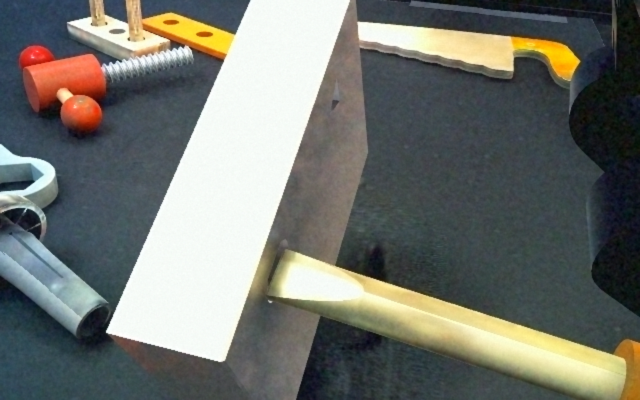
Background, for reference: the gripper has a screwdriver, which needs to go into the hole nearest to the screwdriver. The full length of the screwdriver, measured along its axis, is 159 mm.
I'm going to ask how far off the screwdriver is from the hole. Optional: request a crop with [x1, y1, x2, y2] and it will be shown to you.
[200, 130, 470, 400]
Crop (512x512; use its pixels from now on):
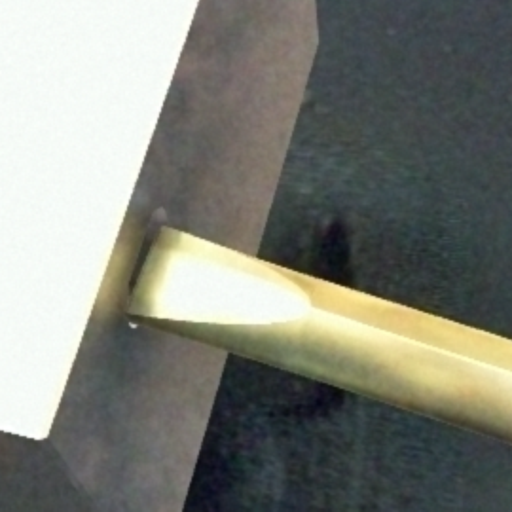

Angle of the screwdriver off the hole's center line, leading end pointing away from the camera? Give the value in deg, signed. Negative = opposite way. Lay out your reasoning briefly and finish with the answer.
If it were straight, the screwdriver would be seen about 75° from end-on
It's seen about 79° from end-on
Its tail end leans 79 - 75 = 4° away from the camera, so its leading end points toward the camera
So: -4

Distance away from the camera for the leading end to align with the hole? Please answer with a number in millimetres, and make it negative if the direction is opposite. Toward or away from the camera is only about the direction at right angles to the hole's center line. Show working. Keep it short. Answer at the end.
Leading end at (142, 272), hole at (148, 267)
Gap along the axis ≈ 1.1 mm
Pushed straight in, it lands at (134, 270)
Its miss has a component of 13.1 px toward the camera
Scale that way ≈ 2.15 px/mm
Offset = 13.1 / 2.15 = 6.1 mm
So: 6.1

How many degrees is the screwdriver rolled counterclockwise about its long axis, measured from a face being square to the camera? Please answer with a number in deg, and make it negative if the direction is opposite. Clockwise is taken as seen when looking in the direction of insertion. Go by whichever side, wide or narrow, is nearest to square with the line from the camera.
-21
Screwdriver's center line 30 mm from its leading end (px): (383, 350)
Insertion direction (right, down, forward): [-0.96, -0.19, 0.22]
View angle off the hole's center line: 75 deg
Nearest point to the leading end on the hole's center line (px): (156, 269)
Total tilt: 7 deg
